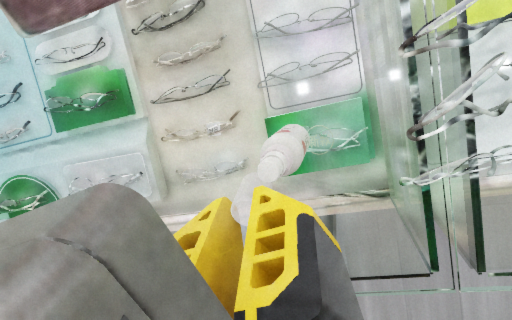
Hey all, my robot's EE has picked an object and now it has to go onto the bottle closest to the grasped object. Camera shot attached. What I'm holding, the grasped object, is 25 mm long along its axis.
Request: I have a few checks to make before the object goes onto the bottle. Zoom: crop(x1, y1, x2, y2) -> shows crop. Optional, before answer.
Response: crop(220, 120, 320, 220)
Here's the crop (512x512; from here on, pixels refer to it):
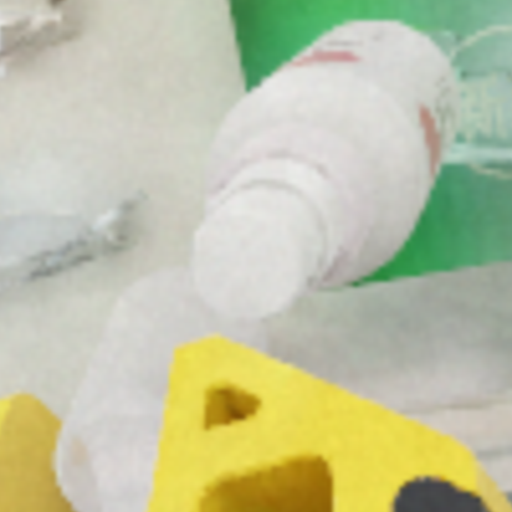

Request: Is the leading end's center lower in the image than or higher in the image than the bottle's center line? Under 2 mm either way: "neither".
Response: Lower

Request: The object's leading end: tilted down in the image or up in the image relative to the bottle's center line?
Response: Up

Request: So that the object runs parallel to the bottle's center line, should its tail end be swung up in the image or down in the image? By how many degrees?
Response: Up, 13°

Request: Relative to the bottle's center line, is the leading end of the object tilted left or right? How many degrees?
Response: Left, 3°

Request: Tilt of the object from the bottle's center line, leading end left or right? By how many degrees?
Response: Left, 3°

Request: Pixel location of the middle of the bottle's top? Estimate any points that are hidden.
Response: [244, 267]

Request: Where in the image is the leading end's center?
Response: [187, 339]

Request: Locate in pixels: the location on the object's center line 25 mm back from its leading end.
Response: [137, 479]

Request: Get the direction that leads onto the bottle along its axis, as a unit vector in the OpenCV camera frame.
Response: [0.23, -0.21, 0.95]

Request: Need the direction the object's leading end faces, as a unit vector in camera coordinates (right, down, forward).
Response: [0.18, -0.42, 0.89]

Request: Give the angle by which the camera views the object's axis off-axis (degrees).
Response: 32°

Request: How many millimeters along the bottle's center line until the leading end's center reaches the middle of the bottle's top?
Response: 8.0 mm

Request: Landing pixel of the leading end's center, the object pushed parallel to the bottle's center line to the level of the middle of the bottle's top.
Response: [205, 317]
